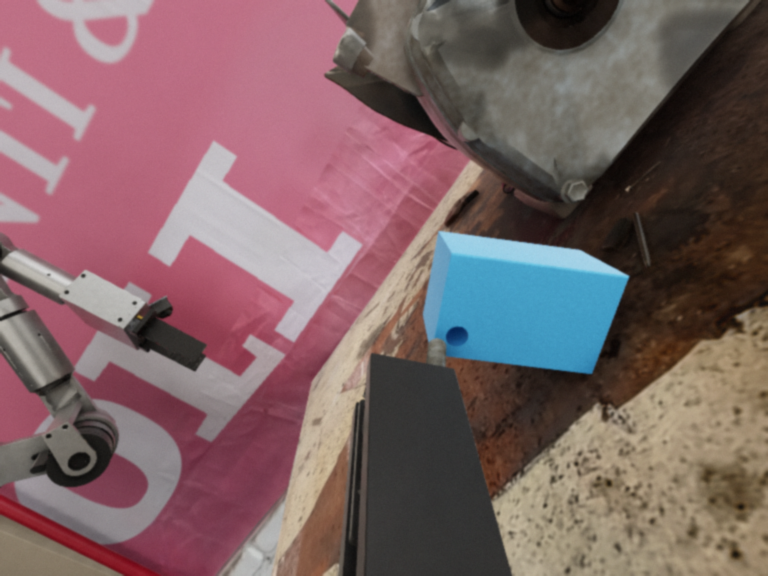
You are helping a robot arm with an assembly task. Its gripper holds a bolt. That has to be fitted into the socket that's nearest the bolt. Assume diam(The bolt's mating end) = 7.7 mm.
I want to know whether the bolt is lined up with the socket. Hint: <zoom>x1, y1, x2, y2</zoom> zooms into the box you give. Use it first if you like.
<zoom>400, 290, 500, 390</zoom>
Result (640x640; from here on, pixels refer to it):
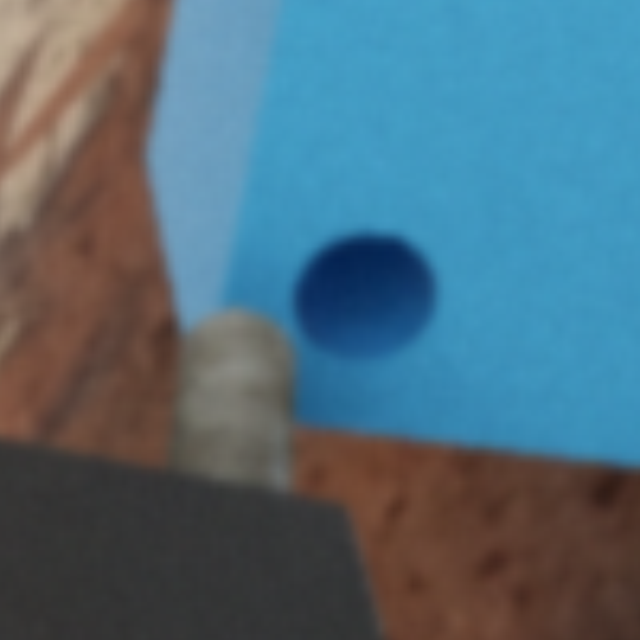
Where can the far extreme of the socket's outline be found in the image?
(383, 357)
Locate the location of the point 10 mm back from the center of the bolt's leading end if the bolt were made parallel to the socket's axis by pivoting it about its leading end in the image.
(257, 437)
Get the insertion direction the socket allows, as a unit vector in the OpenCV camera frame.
[0.01, -0.35, 0.94]
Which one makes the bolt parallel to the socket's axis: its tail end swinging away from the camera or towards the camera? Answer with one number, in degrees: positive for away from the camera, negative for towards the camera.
-2.4
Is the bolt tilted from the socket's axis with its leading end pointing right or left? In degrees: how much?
10.6° right
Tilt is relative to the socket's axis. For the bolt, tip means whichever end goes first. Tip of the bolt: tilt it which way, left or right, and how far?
10.6° to the left
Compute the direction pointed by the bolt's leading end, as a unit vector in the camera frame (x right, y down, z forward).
[0.17, -0.43, 0.88]
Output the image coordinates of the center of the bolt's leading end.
(238, 358)
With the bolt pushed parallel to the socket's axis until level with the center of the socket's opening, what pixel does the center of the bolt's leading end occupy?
(229, 323)
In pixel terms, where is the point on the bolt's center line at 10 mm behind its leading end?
(230, 449)
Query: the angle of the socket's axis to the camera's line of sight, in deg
29.5
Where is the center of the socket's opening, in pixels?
(365, 297)
